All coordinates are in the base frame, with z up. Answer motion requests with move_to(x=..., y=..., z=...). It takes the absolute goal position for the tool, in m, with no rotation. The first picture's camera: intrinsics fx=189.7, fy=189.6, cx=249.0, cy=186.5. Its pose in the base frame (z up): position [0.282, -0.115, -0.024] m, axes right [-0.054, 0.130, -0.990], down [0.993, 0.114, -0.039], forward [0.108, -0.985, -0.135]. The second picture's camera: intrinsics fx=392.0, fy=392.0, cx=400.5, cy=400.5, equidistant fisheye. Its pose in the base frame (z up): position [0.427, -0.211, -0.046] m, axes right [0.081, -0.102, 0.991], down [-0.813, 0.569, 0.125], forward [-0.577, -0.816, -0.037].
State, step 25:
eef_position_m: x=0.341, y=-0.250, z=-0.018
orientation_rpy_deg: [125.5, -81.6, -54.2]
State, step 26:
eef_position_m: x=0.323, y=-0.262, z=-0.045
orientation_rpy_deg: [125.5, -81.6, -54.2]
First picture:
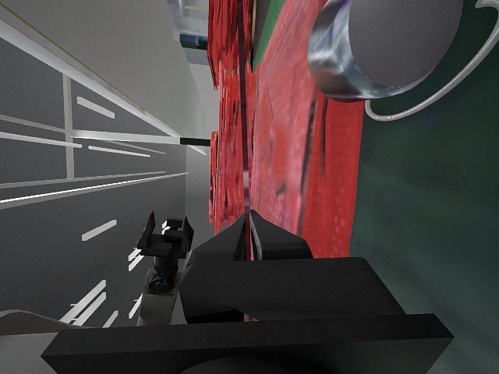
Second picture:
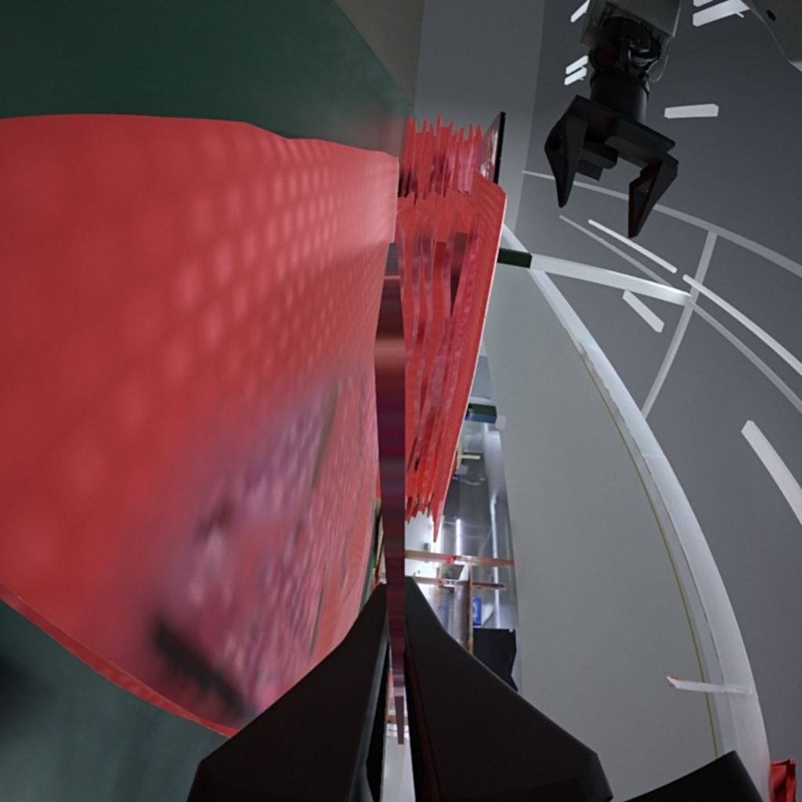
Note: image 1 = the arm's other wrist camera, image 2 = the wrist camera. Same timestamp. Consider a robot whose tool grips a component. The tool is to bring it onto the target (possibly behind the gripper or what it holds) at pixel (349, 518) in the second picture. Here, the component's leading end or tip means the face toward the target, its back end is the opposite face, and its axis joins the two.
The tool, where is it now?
x=0.323, y=-0.262, z=-0.045
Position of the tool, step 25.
x=0.341, y=-0.250, z=-0.018
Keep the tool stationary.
move_to(x=0.323, y=-0.262, z=-0.045)
